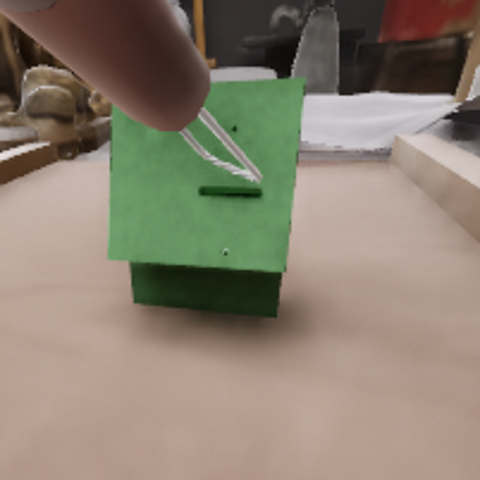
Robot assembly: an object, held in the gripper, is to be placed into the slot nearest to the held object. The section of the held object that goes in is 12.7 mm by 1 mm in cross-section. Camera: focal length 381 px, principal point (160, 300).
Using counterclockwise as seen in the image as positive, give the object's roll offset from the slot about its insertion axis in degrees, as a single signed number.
-24
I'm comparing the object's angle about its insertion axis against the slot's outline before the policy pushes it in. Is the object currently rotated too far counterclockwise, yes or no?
No.
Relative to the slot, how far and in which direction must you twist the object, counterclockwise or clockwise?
Twist it 24° counterclockwise.
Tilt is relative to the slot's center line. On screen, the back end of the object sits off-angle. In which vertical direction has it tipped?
Up
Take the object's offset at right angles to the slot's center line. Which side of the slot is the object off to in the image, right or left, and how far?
Right, 2.2 mm
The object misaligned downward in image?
No
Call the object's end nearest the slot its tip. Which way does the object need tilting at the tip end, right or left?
Left
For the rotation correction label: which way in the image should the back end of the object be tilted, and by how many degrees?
Right, 13°
